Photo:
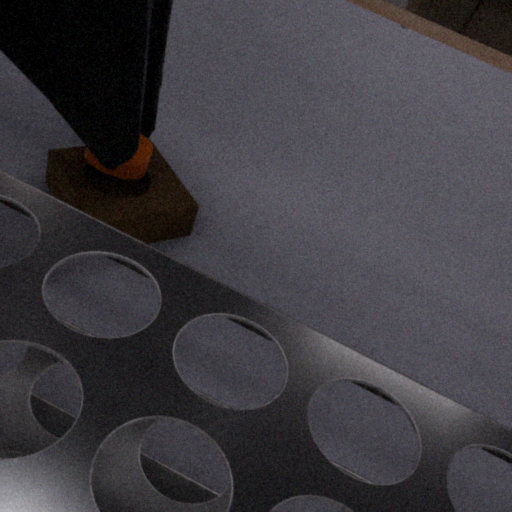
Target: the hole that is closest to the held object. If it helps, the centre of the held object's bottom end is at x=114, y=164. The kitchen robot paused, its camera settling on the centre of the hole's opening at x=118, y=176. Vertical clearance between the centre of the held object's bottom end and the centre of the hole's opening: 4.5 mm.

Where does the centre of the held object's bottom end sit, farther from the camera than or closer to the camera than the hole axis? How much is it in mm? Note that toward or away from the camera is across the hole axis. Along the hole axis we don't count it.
0.2 mm farther

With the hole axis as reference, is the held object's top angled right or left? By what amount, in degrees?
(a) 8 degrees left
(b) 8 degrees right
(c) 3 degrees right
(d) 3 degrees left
b

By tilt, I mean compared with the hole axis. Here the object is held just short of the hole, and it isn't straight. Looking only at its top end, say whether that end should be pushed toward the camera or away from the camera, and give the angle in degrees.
Toward the camera, 15°

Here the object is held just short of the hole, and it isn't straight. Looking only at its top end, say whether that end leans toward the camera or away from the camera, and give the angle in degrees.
Away from the camera, 15°

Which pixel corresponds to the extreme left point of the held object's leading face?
x=84, y=154

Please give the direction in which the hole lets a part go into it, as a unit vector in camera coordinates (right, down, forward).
[-0.28, 0.70, 0.65]

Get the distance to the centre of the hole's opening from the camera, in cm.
23.5 cm

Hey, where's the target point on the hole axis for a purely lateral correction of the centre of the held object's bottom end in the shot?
x=120, y=165

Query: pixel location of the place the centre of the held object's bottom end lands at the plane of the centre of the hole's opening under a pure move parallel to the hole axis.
x=112, y=174
